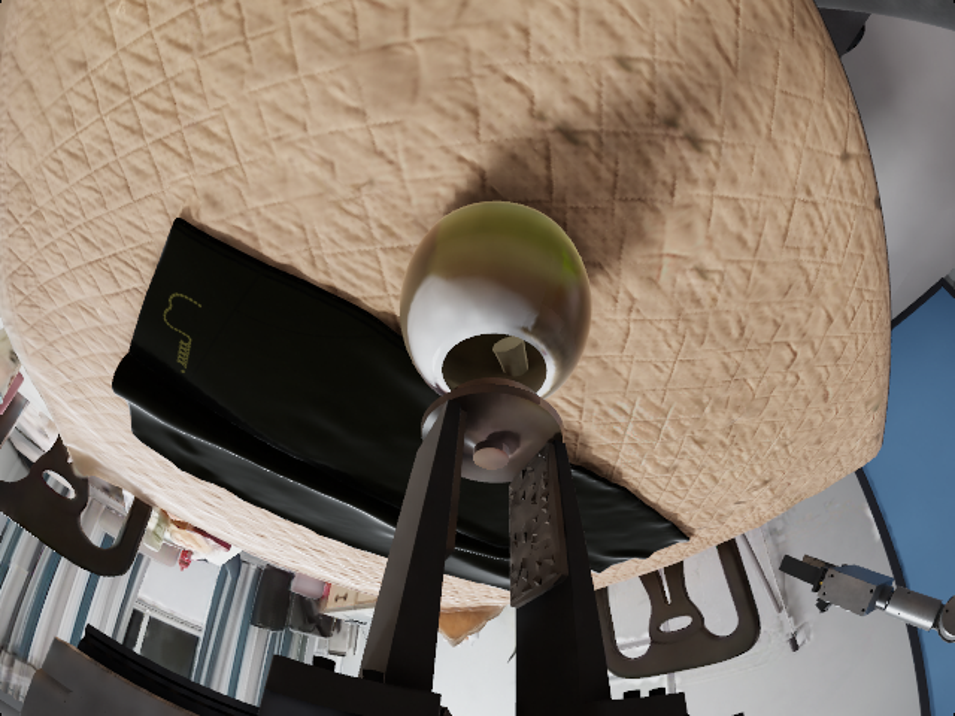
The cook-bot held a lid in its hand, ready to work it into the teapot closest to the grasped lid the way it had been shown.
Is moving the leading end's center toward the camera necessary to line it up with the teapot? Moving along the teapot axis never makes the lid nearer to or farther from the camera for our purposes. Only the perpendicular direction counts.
no
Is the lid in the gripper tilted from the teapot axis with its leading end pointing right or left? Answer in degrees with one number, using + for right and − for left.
1
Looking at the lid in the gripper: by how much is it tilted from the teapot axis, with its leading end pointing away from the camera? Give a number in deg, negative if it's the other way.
5
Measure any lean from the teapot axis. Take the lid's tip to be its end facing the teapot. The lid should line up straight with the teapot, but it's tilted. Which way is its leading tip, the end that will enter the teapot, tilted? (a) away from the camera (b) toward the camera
a
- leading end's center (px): (493, 417)
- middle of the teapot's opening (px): (494, 373)
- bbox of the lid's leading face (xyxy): [441, 377, 546, 450]
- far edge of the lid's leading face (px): (492, 450)
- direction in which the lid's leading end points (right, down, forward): [0.07, -0.62, 0.78]
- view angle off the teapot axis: 46°
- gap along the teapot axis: 22.8 mm
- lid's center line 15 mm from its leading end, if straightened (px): (492, 455)
